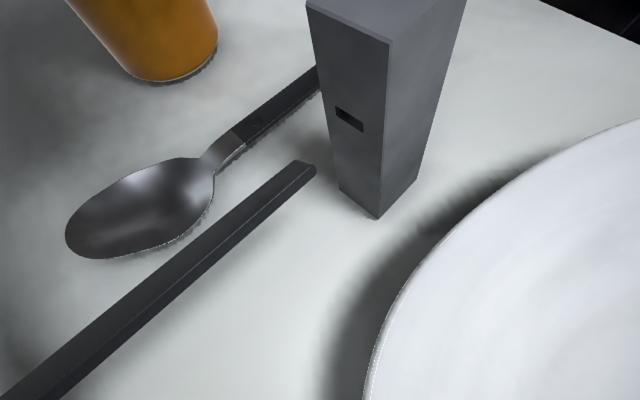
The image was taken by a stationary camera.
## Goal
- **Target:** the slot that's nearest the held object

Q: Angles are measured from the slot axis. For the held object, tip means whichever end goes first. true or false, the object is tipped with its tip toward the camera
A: false
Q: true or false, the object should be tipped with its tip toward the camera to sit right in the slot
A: true
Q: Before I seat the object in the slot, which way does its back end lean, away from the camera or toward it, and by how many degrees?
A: Toward the camera, by 2.4 degrees.
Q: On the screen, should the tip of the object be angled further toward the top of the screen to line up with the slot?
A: Yes
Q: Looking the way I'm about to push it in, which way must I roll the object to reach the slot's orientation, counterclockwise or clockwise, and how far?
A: Clockwise, 30.3°.
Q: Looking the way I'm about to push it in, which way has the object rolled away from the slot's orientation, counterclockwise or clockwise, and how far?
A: Counterclockwise, 30.3°.
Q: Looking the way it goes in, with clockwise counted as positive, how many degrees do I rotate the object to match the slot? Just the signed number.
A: +30.3
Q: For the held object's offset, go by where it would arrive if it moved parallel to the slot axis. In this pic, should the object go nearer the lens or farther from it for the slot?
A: Farther
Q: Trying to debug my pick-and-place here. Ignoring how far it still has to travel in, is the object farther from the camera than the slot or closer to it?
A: Closer
